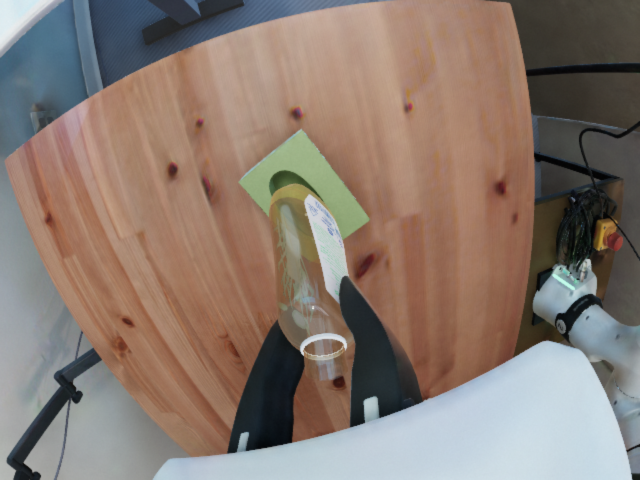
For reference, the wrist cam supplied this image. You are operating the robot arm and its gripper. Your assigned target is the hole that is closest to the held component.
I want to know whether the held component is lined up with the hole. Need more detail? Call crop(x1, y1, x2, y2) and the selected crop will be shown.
crop(180, 120, 510, 450)
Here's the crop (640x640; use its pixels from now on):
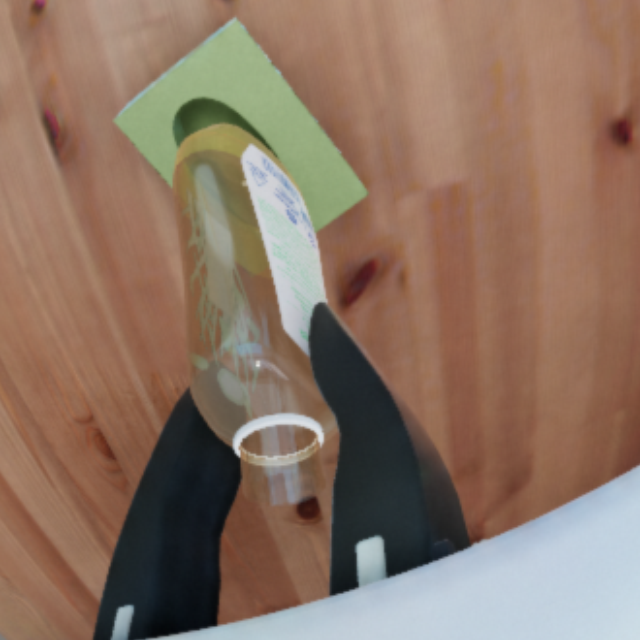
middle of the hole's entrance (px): [235, 165]
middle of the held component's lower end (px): [244, 180]
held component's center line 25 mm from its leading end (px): [248, 214]
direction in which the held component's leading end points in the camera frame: [-0.10, -0.62, 0.77]
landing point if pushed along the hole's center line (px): [242, 161]
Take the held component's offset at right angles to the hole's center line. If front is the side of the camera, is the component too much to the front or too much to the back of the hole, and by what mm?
Too much to the front, 1.9 mm.
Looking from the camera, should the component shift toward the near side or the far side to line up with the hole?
Far side
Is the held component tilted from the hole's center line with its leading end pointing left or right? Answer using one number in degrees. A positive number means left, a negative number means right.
1
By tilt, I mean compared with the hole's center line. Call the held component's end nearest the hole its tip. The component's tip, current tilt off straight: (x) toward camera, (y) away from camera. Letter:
x
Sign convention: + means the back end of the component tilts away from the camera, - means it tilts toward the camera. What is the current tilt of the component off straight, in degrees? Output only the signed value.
+16
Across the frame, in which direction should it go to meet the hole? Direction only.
left
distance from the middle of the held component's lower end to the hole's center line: 4.2 mm
